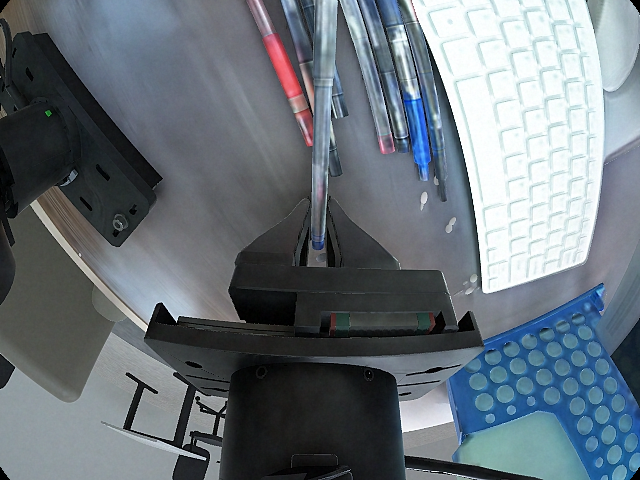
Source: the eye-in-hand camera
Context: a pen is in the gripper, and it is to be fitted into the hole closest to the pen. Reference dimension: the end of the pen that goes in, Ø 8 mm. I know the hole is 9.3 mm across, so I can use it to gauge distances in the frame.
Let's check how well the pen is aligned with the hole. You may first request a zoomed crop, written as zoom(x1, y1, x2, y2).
zoom(270, 200, 370, 300)
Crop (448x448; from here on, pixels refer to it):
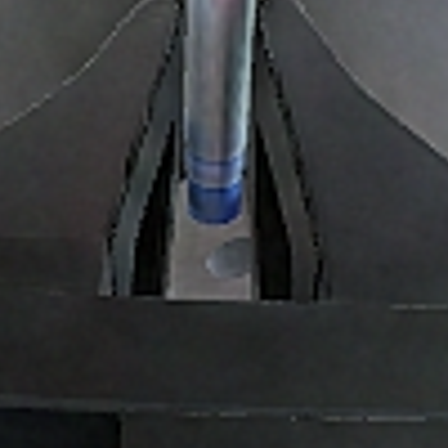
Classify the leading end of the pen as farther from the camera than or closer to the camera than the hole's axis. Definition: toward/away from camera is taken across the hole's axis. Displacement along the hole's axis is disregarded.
closer
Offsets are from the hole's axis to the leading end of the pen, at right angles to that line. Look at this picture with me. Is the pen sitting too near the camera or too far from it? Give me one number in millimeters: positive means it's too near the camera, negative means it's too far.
+2.5 mm
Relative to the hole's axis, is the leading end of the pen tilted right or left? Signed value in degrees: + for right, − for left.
-18
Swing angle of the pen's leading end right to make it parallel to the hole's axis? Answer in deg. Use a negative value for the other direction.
18
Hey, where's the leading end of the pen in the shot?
(213, 210)
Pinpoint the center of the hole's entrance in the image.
(237, 257)
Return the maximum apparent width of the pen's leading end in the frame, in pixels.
53
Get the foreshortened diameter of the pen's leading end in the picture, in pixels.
34
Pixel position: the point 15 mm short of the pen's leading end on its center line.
(216, 123)
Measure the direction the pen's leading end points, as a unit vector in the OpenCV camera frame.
[-0.03, 0.79, 0.61]
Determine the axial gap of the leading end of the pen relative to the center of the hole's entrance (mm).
11.4
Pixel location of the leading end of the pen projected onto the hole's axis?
(215, 198)
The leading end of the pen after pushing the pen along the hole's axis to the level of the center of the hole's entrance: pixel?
(236, 269)
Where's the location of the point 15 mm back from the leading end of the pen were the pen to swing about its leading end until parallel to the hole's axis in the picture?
(181, 125)
